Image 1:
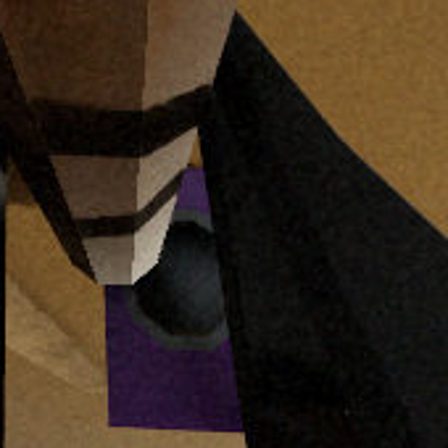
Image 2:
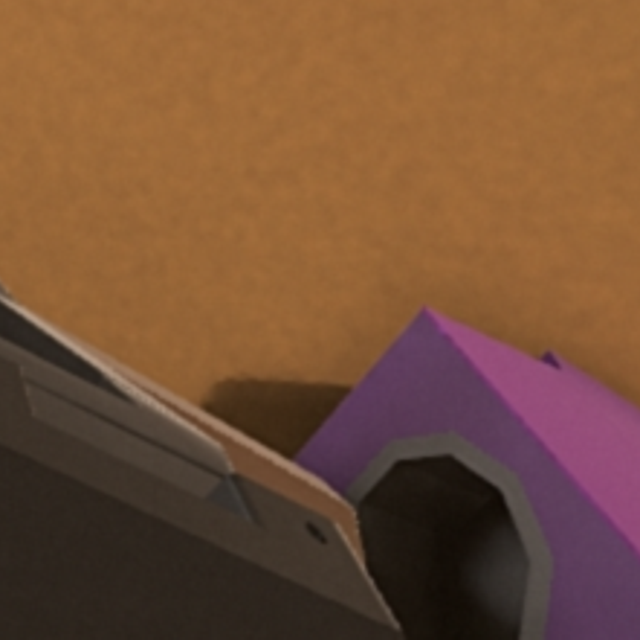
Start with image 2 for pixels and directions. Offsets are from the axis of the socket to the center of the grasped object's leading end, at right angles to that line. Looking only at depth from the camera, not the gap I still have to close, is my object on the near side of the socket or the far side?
It's on the far side.
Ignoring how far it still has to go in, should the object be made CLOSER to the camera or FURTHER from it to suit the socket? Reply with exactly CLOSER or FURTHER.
CLOSER
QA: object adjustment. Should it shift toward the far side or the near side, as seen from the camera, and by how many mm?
Near side, 25.2 mm
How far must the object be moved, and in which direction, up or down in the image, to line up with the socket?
10.0 mm up
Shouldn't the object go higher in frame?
Yes
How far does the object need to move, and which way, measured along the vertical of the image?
10.0 mm toward the top
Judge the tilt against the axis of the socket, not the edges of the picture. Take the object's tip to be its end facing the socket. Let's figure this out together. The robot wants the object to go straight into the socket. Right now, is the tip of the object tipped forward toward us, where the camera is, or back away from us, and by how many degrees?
Forward toward us, 4 degrees.
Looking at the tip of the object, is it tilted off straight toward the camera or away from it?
Toward
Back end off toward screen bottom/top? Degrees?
Toward screen top, 7°
